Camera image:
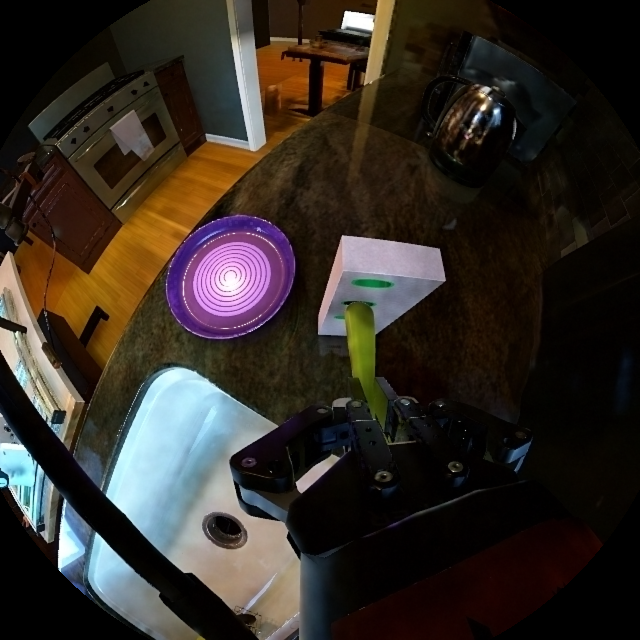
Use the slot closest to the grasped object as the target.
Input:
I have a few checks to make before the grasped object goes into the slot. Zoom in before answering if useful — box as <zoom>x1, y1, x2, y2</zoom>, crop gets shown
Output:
<zoom>270, 280, 420, 430</zoom>
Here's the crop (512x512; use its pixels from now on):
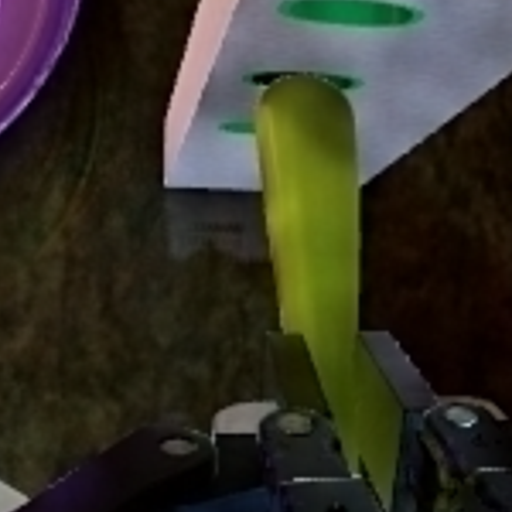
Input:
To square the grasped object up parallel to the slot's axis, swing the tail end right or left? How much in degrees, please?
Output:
Left, 3 deg
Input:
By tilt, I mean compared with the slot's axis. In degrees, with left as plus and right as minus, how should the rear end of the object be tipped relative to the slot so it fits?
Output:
+3°
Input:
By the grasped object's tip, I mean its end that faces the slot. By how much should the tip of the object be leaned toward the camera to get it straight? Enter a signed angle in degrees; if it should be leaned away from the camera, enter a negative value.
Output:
6°
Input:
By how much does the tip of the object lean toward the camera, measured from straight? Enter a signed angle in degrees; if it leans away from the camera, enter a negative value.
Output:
-6°
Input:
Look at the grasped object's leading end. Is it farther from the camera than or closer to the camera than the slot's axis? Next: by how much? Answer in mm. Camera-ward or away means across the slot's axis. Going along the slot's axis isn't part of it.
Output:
Unclear from this view: somewhere between 10.0 mm closer and 1.0 mm farther. A closer look or another angle would help.
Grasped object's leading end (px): x=301, y=76
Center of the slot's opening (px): x=304, y=81
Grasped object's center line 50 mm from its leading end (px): x=316, y=291
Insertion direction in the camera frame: [0.02, -0.96, 0.28]
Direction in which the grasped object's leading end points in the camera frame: [-0.01, -0.92, 0.39]
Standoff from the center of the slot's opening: 1.1 mm
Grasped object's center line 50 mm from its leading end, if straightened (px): x=305, y=295
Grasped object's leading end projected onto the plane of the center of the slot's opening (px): x=301, y=71
